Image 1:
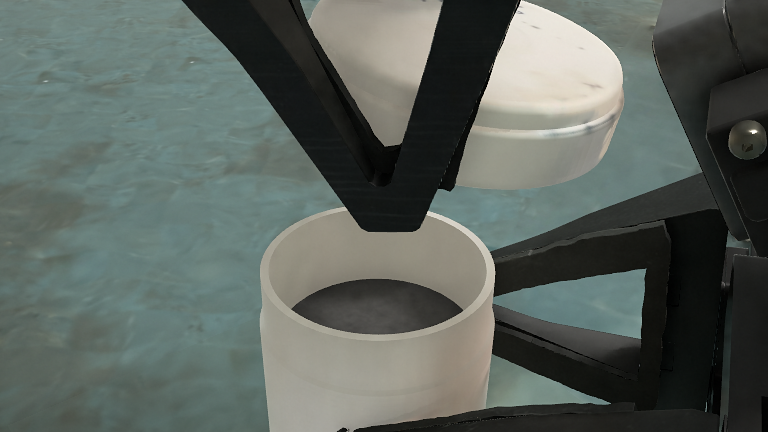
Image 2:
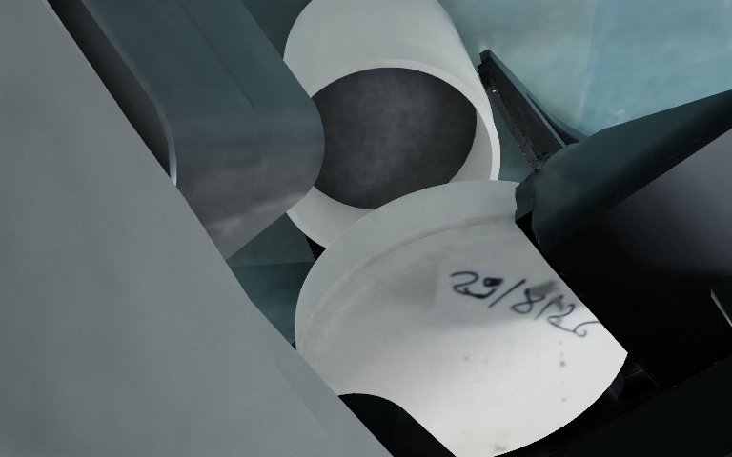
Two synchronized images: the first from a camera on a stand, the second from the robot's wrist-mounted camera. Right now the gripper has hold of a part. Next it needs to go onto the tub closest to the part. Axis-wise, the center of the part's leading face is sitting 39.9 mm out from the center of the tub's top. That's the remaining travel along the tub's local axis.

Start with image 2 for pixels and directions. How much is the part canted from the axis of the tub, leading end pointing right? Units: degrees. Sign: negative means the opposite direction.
-5

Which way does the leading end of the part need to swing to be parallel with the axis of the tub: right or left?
Right

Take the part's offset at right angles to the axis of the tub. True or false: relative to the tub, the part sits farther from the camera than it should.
True

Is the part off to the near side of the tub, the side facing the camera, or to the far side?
far

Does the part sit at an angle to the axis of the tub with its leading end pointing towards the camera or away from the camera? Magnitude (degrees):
Towards, 7°

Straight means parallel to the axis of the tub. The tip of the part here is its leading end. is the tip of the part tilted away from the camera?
no
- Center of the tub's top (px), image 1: x=377, y=264
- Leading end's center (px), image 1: x=452, y=107
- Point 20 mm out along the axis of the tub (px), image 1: x=378, y=187
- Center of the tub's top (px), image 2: x=386, y=168
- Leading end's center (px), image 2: x=453, y=308
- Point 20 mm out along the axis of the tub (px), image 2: x=392, y=212
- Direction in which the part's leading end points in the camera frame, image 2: [-0.15, -0.62, 0.77]
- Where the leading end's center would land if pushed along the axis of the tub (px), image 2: x=431, y=204
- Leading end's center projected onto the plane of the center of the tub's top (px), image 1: x=442, y=270

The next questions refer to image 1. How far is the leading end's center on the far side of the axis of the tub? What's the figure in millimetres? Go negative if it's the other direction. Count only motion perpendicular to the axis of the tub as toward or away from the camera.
-1

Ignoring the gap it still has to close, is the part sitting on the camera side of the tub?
Yes
